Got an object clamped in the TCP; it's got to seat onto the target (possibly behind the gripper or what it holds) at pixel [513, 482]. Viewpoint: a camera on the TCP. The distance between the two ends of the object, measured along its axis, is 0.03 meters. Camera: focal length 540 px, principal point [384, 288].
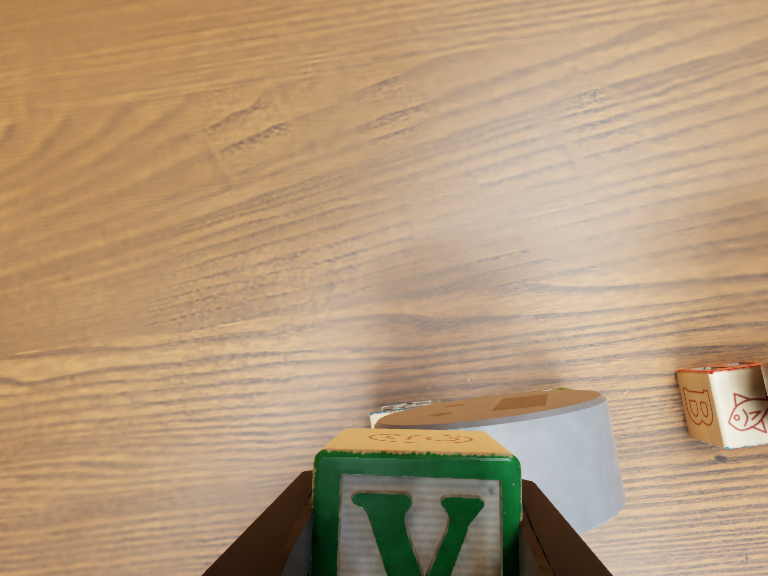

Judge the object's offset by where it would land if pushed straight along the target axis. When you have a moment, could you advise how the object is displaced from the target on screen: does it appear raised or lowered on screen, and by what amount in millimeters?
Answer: Raised, 3.7 mm

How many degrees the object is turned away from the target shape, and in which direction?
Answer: 9° clockwise

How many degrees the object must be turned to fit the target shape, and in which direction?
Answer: 9° counterclockwise

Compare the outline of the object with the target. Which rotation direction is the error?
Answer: Clockwise

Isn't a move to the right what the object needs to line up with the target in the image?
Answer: Yes
